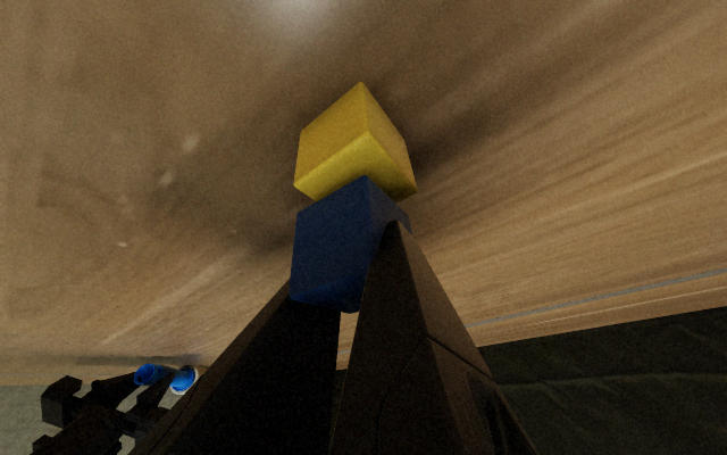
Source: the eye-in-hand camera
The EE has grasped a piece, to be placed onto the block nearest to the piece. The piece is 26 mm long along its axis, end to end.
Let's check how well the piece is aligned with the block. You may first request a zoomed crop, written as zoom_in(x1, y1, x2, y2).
zoom_in(220, 60, 450, 290)
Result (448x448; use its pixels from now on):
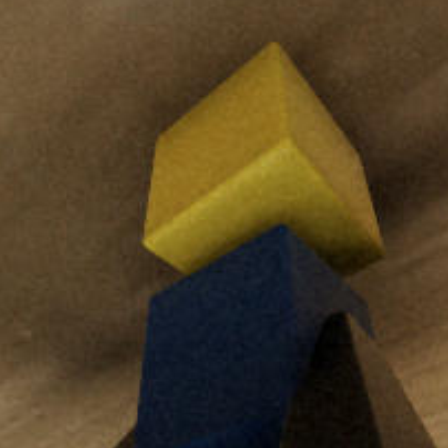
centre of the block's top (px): (269, 253)
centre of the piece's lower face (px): (261, 298)
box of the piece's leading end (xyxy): [146, 218, 369, 353]
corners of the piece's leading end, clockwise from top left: (146, 296), (282, 218), (369, 301), (247, 353)
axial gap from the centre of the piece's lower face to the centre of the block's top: 4.4 mm
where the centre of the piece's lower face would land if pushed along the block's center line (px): (260, 277)
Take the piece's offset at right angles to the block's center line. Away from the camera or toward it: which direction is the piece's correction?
Toward the camera.
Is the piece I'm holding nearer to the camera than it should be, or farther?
It's farther than it should be.
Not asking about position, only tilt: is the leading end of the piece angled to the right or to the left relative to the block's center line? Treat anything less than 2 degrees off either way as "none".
none
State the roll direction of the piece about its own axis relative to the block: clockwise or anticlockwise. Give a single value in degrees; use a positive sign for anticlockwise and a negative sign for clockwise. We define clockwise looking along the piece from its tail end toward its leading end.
0
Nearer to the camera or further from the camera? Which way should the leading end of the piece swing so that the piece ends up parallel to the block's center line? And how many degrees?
3 degrees further
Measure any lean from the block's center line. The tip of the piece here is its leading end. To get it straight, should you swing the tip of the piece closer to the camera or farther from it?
farther
